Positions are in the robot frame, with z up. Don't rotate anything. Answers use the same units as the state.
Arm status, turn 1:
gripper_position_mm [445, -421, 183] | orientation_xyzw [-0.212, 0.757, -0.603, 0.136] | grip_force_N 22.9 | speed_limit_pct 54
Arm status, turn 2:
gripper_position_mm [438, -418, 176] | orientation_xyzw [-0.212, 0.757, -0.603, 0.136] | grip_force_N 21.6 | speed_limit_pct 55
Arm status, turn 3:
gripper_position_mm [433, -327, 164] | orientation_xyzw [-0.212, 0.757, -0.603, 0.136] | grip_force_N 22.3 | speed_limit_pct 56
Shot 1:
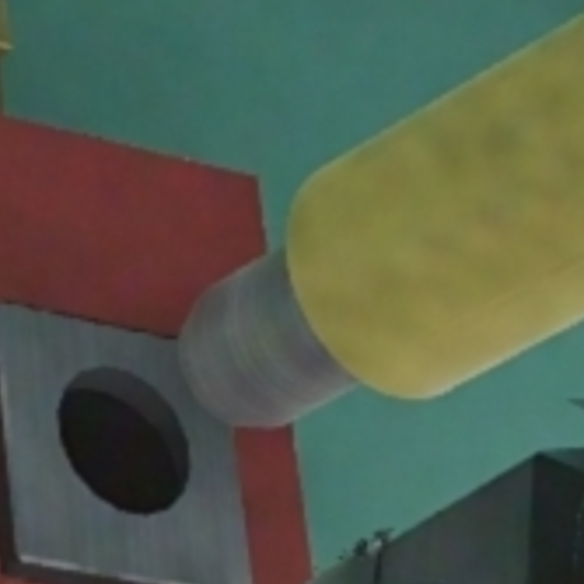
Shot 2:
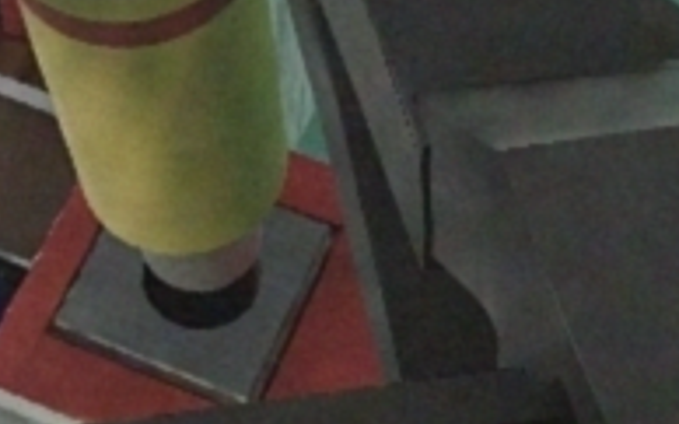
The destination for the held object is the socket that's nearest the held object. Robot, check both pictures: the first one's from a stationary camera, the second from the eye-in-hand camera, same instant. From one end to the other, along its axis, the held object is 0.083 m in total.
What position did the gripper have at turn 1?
[445, -421, 183]
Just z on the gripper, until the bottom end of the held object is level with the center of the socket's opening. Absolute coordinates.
[433, -327, 150]
